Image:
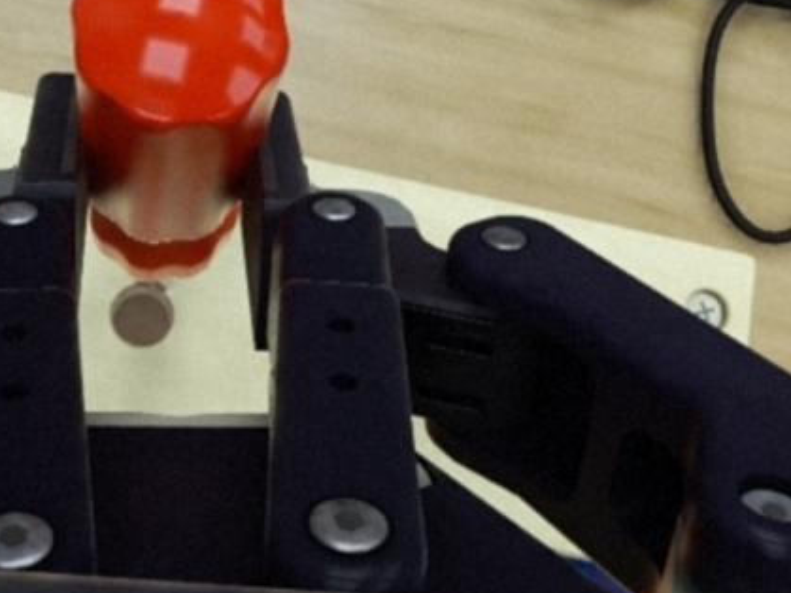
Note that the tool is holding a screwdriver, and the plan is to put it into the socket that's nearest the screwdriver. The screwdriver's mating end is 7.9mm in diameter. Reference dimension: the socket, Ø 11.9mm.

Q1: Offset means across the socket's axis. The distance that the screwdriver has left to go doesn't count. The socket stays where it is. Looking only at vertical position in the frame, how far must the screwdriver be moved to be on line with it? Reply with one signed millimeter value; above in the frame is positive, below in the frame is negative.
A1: -7.1 mm
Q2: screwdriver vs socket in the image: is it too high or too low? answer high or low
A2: high
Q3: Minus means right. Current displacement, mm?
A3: -2.5 mm
